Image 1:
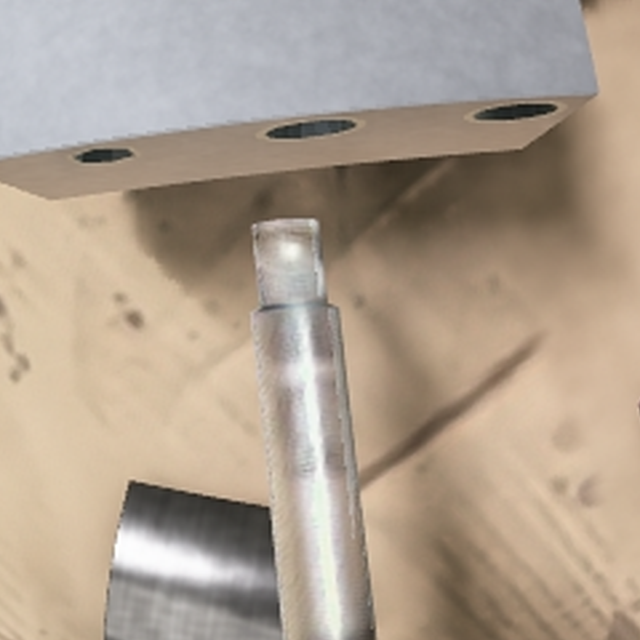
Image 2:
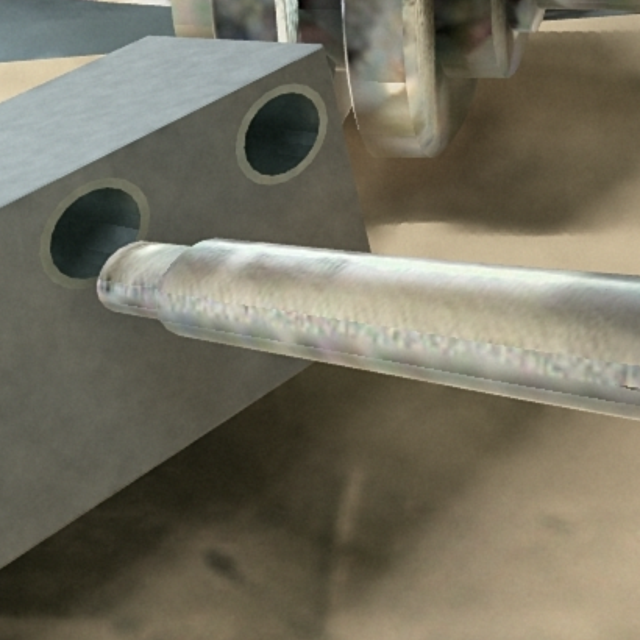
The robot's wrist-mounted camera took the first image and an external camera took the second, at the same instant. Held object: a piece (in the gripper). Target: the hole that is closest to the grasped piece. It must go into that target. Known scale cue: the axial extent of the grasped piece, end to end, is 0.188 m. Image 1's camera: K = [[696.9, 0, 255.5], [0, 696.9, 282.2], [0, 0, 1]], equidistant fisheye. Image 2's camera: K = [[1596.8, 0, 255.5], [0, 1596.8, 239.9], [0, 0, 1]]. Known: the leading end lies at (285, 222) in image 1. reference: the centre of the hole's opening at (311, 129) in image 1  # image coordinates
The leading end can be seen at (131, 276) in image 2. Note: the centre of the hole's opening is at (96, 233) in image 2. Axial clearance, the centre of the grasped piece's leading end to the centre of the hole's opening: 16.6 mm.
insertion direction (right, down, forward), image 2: [-0.66, -0.13, 0.74]
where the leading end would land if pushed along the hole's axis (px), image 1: (275, 135)
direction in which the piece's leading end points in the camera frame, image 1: [-0.10, -0.99, 0.09]
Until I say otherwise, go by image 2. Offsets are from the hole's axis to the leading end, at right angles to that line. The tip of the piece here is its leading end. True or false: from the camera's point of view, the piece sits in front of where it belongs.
True
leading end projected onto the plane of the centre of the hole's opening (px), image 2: (64, 260)
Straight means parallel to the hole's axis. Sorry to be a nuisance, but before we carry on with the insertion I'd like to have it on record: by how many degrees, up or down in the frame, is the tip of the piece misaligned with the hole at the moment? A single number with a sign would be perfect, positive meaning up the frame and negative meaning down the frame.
-3°
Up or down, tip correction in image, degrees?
Up 3°
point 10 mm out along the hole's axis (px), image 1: (317, 182)
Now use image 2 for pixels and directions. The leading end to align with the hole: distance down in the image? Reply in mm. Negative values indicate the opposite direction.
-5.0
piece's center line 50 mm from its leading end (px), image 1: (313, 491)
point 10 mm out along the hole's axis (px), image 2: (136, 241)
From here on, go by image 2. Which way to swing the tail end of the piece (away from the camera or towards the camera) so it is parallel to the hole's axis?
away
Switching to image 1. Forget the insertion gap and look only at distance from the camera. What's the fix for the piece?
Move it toward the camera.
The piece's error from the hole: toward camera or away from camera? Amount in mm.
Away from camera, 1.4 mm.
